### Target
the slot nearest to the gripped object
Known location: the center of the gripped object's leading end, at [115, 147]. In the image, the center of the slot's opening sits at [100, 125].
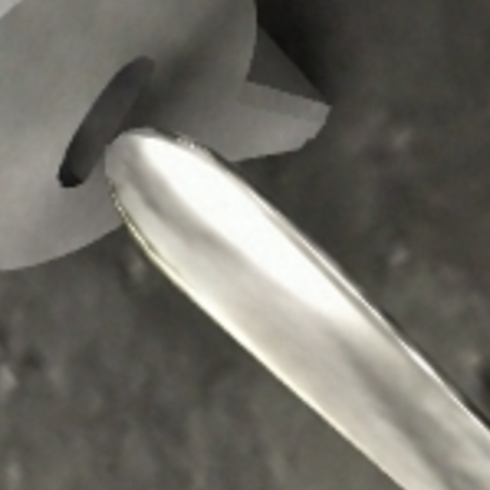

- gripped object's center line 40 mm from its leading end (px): [459, 464]
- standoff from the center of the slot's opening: 1.1 mm
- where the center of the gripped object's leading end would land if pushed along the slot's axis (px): [105, 137]

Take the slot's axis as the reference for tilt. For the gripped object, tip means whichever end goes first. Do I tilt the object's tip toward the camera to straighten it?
Yes.

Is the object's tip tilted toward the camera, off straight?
No.

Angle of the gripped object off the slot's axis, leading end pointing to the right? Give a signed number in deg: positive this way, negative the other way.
-4.2

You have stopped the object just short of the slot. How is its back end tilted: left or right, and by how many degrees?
Right, 4.2°

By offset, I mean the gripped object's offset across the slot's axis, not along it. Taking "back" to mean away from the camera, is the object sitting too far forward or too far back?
too far back
